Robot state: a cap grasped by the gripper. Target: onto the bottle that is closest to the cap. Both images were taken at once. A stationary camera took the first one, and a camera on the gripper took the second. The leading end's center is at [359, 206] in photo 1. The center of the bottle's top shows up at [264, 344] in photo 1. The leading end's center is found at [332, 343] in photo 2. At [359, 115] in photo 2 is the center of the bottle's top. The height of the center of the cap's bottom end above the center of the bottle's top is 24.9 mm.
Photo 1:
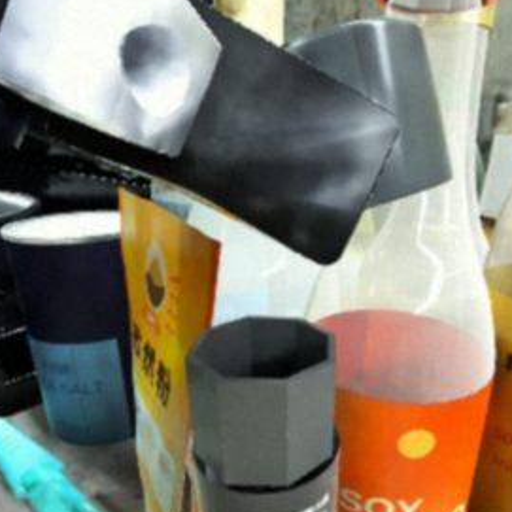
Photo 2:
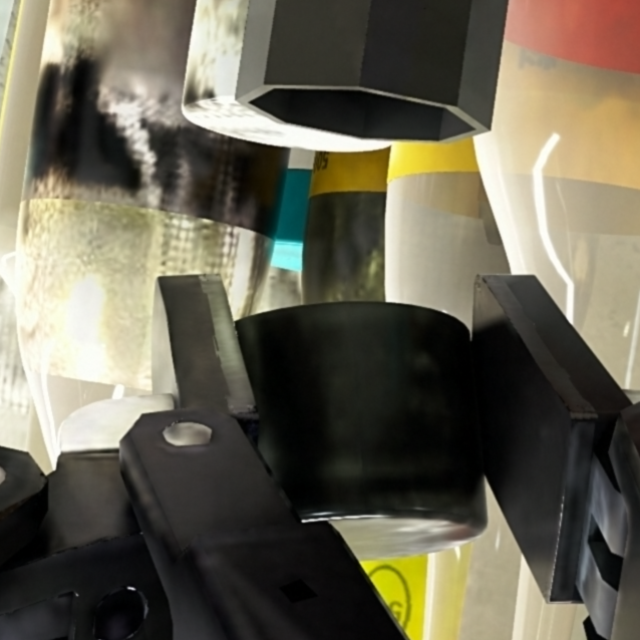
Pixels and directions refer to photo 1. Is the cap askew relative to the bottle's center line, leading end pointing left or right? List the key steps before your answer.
Leading end at [359, 206]
20 mm back along its center line: [329, 91]
If it were straight, that would be at [365, 83]
The difference has a component of 35.1 px left
At about 5.98 px/mm, that's 35.1 / 5.98 = 5.9 mm
Its tail end leans asin(5.9 / 20) = 17° that way, so its leading end points right
Final answer: right
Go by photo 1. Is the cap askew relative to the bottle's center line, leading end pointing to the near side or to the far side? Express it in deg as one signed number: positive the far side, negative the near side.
-8
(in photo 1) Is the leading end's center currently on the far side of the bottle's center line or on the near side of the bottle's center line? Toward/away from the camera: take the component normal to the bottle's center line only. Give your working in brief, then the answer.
Photo 1: leading end at [359, 206], bottle at [264, 344]
Photo 2: leading end at [332, 343], bottle at [359, 115]
Let g be the gap along the axis, d the offset away from photo 1's camera, and s the offset to the right in photo 1
s ≈ 17.0 mm
In photo 1 it looks 24.0 mm out along the axis: 0.89 g + 0.45 d - 0.05 s = 24.0
In photo 2 it looks 0.7 mm across the axis (right is positive): 0.95 d - 0.31 s = 0.7
Solving: g = 24.7 mm, d = 6.3 mm
Final answer: far side
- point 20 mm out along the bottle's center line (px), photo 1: [261, 239]
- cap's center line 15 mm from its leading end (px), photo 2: [342, 463]
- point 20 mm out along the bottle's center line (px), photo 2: [334, 291]
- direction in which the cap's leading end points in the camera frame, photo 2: [-0.03, -0.94, 0.34]
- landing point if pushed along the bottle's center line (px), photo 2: [361, 145]
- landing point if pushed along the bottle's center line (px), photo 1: [352, 331]
